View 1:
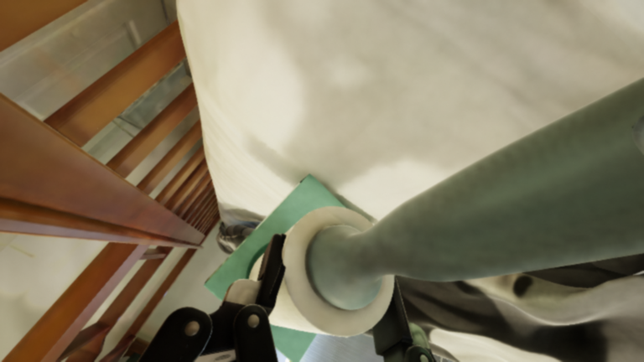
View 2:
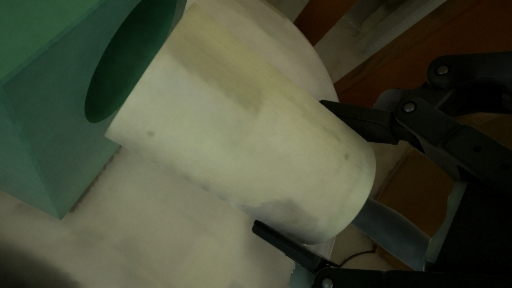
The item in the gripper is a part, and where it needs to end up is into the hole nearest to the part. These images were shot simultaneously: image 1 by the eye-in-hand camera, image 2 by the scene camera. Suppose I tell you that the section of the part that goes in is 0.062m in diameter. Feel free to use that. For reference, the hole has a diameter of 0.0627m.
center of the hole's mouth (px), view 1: [283, 275]
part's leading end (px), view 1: [286, 283]
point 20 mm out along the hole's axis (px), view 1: [289, 278]
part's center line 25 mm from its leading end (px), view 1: [295, 279]
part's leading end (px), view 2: [148, 68]
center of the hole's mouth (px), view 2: [135, 57]
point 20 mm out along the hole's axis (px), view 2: [178, 84]
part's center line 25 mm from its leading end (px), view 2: [202, 104]
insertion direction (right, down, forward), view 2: [-0.84, -0.52, -0.18]
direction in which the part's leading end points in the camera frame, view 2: [-0.77, -0.52, -0.37]
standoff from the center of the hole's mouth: 7.9 mm
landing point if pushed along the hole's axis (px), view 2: [130, 57]
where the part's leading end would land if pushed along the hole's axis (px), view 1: [284, 282]
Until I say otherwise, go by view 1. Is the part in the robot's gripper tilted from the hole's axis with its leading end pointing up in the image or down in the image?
down
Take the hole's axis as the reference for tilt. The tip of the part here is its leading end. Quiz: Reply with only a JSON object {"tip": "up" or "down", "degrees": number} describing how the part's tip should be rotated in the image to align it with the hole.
{"tip": "up", "degrees": 11}
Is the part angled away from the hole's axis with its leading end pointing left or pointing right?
left
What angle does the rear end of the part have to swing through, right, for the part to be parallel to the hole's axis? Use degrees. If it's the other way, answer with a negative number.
-3
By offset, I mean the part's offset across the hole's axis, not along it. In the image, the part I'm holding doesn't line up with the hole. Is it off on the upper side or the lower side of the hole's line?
lower
